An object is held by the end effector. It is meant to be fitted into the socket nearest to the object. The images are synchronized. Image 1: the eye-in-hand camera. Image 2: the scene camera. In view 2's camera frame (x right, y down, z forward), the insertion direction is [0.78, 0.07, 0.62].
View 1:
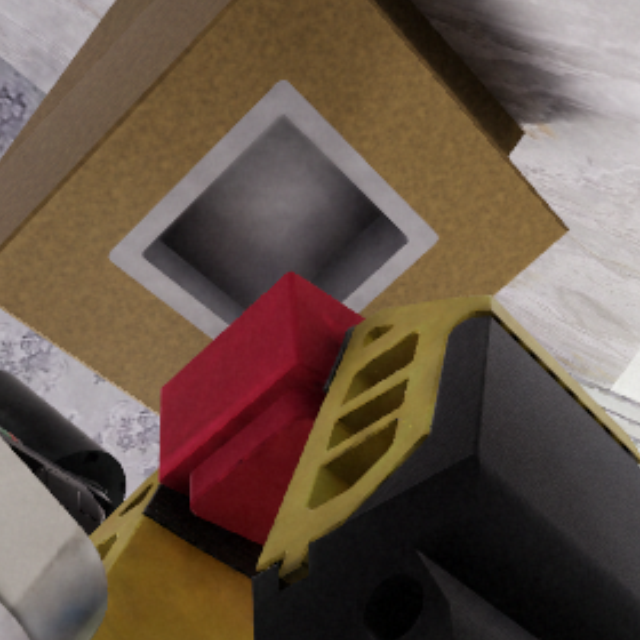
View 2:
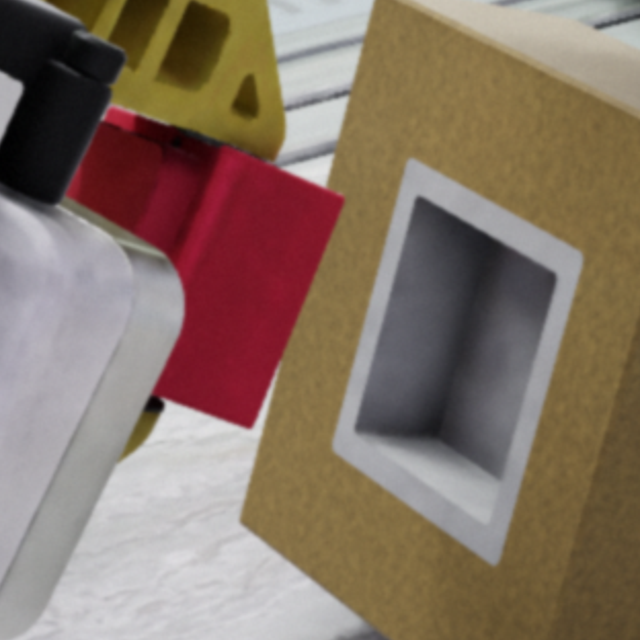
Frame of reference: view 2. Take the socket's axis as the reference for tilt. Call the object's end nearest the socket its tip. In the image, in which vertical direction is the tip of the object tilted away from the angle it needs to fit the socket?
Down
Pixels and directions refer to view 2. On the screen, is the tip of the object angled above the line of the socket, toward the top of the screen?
No
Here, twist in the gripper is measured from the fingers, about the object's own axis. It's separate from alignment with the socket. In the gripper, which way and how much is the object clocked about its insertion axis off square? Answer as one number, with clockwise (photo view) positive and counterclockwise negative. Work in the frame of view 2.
-6.4°
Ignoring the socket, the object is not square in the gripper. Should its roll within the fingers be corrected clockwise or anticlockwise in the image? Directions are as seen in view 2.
Clockwise
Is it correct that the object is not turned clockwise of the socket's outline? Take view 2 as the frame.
Yes
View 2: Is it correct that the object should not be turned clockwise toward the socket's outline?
No
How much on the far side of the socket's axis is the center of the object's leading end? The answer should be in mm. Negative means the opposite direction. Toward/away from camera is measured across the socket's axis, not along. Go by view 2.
-0.2
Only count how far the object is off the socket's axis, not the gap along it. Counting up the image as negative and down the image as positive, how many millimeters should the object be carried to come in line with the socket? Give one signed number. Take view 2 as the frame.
+6.2 mm
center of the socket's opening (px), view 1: [279, 247]
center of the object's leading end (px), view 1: [298, 377]
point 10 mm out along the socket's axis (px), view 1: [289, 273]
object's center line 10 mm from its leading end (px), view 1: [303, 424]
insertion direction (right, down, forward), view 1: [-0.23, -0.59, 0.77]
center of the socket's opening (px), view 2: [451, 356]
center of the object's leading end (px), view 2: [239, 288]
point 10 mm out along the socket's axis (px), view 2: [391, 351]
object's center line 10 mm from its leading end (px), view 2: [176, 263]
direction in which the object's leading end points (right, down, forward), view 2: [0.73, 0.30, 0.61]
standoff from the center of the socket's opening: 34.7 mm
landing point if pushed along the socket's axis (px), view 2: [457, 311]
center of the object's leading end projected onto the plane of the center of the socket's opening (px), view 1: [261, 274]
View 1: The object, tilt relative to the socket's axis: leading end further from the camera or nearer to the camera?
nearer
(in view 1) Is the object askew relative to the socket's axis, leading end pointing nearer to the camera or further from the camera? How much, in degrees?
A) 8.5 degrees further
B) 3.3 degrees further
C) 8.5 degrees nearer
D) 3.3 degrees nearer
C
